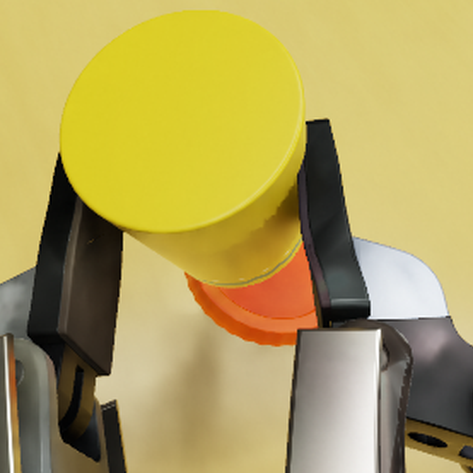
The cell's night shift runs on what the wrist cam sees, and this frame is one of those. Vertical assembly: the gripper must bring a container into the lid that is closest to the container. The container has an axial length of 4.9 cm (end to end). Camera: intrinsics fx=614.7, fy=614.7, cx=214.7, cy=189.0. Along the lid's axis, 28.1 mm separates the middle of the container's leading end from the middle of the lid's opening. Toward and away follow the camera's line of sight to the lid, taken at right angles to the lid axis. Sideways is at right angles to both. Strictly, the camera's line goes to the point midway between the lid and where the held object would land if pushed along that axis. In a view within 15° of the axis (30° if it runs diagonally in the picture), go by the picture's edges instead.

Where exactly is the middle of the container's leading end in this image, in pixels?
(235, 216)
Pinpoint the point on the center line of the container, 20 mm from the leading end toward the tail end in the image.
(216, 182)
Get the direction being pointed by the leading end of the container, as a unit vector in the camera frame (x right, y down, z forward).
[0.23, 0.39, 0.89]
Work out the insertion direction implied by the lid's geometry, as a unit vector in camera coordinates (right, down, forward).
[-0.15, 0.57, 0.81]
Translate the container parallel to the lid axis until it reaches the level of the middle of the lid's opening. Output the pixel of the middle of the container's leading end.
(216, 271)
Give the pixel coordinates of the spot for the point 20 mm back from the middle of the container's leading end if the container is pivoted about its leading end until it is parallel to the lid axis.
(252, 165)
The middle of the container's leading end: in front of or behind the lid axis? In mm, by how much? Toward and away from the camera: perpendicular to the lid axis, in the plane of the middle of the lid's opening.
12.7 mm in front
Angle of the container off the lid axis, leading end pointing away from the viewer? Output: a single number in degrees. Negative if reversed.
19.2
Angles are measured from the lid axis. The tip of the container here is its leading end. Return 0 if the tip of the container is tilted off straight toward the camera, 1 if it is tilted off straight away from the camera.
1
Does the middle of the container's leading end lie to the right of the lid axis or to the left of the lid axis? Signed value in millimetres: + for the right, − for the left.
-12.6
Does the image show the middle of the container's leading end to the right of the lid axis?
No
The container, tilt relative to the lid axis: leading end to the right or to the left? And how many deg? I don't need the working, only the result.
15.9 degrees right
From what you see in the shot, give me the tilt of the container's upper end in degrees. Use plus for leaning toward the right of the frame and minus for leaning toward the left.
-15.9°
